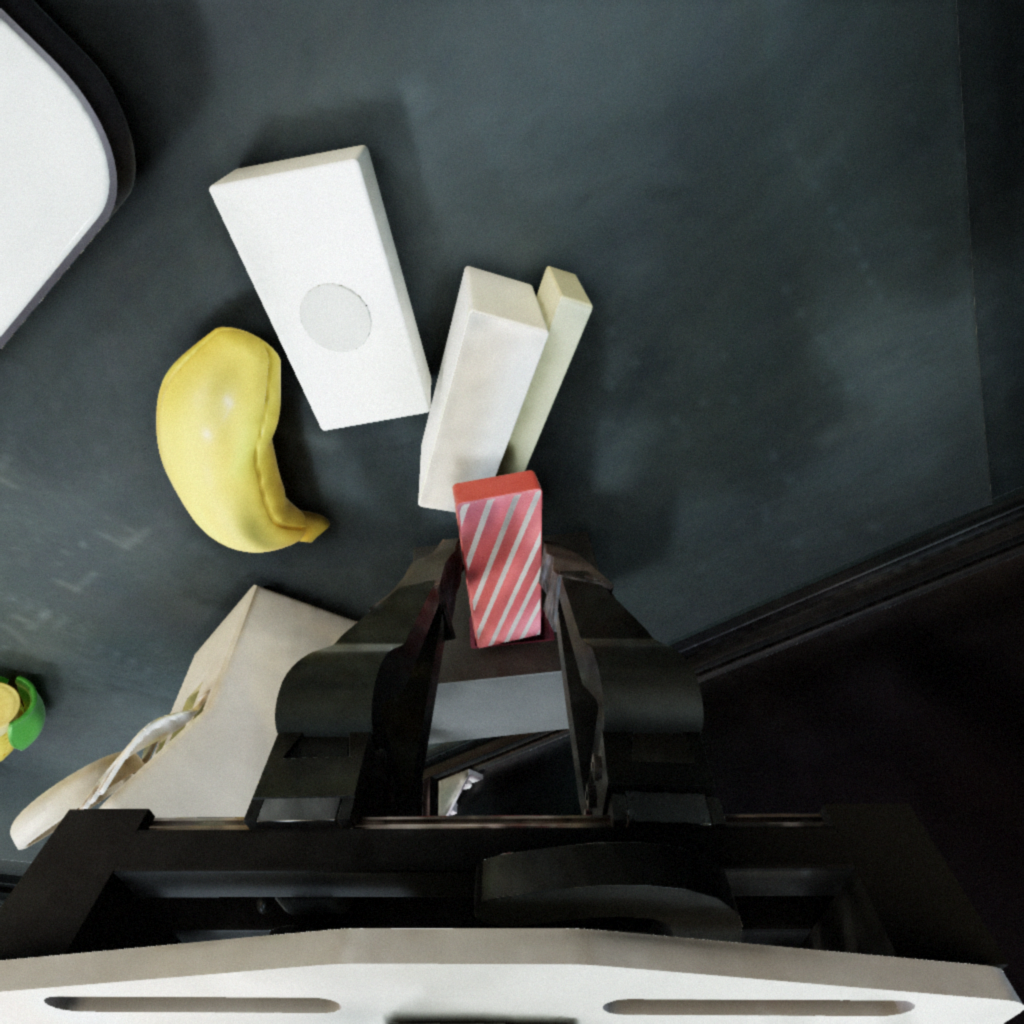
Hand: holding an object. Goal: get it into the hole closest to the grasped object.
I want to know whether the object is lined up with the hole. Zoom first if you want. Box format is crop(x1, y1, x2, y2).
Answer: crop(370, 430, 640, 700)
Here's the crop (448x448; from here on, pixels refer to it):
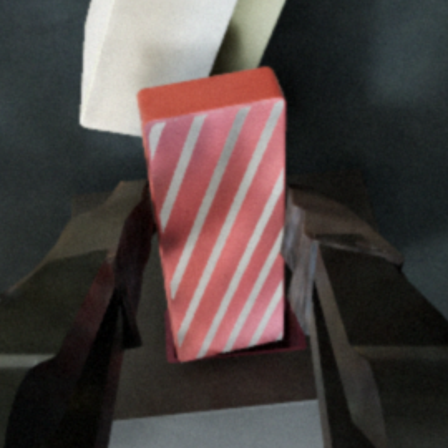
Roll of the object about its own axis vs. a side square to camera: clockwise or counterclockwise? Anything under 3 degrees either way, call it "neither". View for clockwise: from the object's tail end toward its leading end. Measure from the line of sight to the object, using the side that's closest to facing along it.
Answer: Counterclockwise
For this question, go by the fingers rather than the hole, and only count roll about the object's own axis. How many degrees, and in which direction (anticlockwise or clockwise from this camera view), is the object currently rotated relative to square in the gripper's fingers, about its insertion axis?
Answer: 13°, anticlockwise
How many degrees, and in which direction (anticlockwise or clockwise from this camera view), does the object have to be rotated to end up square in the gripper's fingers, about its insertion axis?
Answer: 13°, clockwise
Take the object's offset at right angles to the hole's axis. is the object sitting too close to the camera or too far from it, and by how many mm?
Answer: too close to the camera, 3 mm
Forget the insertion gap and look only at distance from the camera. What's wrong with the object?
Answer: Too close to the camera.
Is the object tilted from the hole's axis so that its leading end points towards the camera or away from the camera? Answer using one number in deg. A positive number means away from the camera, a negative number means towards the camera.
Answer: 1
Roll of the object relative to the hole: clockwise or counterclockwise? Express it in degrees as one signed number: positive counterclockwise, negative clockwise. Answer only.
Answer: 8
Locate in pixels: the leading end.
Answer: [227, 335]
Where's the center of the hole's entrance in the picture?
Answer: [234, 328]
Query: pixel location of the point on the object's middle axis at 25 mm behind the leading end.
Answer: [222, 269]
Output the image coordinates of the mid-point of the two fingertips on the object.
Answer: [217, 198]
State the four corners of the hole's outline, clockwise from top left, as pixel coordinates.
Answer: [171, 311], [291, 299], [299, 346], [174, 359]
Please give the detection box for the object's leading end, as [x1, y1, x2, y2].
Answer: [171, 307, 284, 364]
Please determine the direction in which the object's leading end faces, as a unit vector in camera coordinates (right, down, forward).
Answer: [0.03, 0.72, 0.70]
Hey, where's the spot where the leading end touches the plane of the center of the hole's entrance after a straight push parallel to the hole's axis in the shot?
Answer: [227, 340]
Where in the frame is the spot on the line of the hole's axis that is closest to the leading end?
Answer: [234, 323]
